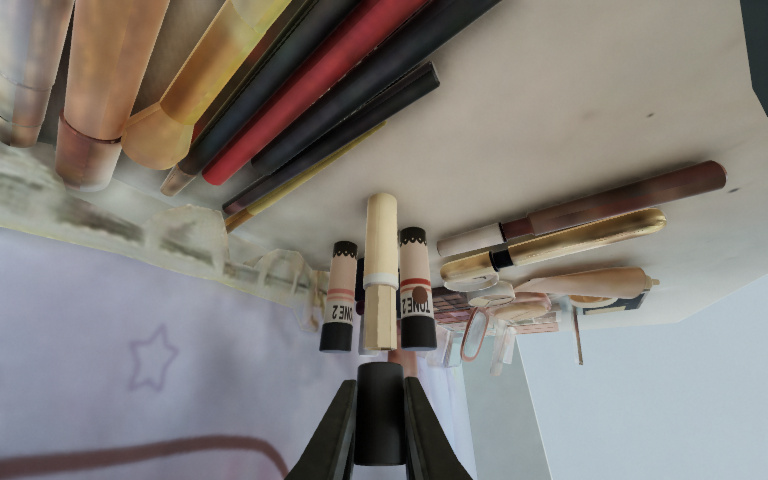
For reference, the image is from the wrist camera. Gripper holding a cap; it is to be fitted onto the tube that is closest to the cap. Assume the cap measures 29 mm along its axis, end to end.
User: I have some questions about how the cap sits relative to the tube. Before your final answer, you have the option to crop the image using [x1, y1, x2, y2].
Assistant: [280, 280, 480, 480]
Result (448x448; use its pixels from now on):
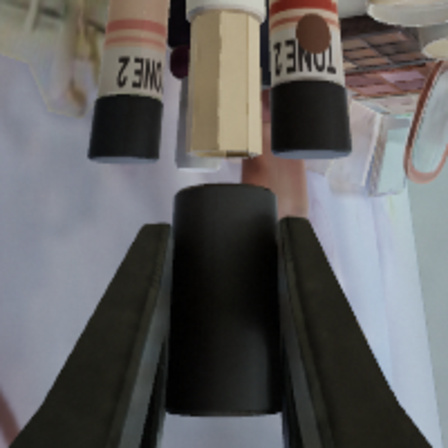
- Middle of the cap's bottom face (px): (225, 193)
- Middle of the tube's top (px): (223, 154)
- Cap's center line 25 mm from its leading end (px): (224, 375)
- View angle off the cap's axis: 79°
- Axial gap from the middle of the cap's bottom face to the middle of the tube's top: 6.4 mm
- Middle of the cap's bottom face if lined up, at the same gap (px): (222, 193)
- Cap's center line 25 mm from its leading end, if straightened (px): (223, 372)
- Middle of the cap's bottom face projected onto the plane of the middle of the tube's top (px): (226, 154)
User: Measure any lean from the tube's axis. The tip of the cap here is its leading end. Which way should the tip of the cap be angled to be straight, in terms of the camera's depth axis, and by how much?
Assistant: Toward the camera, 8°
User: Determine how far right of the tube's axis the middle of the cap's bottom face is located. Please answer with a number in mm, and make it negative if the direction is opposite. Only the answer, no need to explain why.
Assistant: +0.5
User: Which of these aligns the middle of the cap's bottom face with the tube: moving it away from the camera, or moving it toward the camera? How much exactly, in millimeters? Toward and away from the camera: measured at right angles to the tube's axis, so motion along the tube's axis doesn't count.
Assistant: Can't tell exactly from this view: probably between 11.0 mm toward and 3.0 mm away. A closer look or another angle would help.
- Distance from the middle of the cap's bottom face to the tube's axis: 0.5 mm
